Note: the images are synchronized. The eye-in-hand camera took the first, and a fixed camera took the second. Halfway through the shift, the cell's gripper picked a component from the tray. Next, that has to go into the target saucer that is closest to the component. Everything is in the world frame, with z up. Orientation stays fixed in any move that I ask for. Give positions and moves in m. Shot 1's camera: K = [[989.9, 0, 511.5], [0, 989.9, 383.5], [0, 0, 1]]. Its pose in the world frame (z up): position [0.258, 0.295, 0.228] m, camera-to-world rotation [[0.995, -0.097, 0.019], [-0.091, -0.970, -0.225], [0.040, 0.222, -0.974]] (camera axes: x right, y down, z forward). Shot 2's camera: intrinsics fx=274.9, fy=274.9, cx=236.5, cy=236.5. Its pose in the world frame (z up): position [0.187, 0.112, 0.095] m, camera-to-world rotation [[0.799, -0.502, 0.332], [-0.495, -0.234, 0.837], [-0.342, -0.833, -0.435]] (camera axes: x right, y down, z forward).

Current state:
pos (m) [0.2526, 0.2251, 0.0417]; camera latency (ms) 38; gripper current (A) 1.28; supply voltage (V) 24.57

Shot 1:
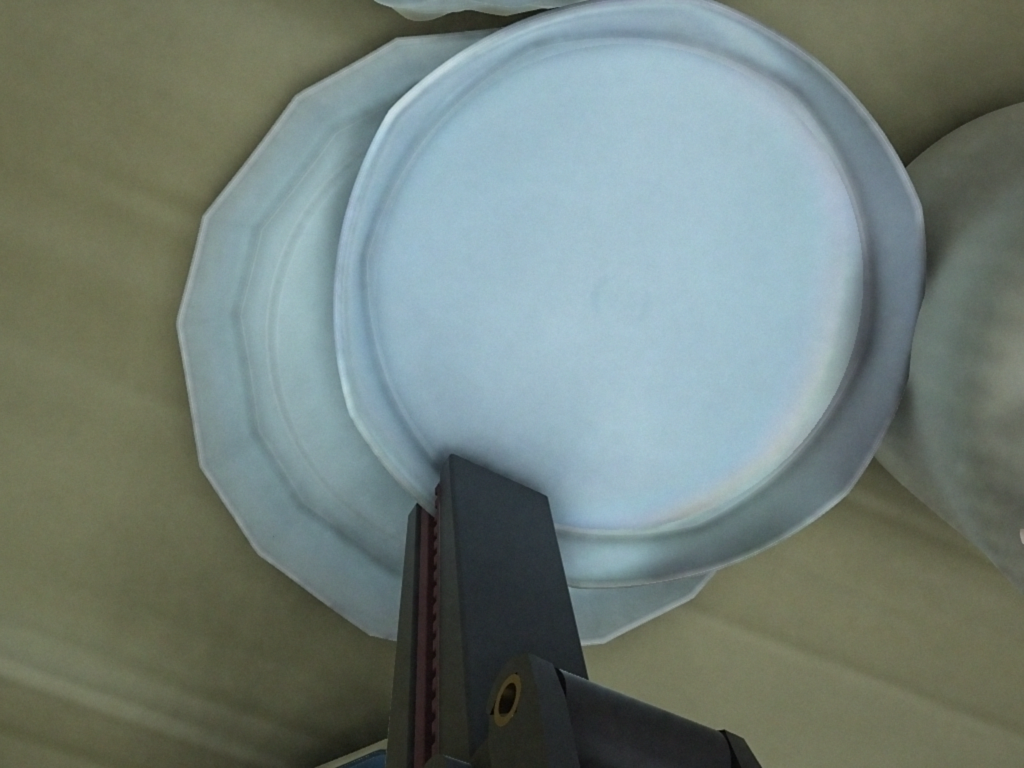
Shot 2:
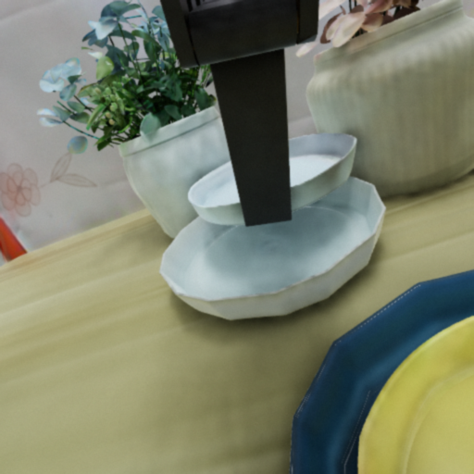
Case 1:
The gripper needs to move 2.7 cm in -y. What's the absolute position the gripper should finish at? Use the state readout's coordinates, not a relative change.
[0.2526, 0.1981, 0.0417]
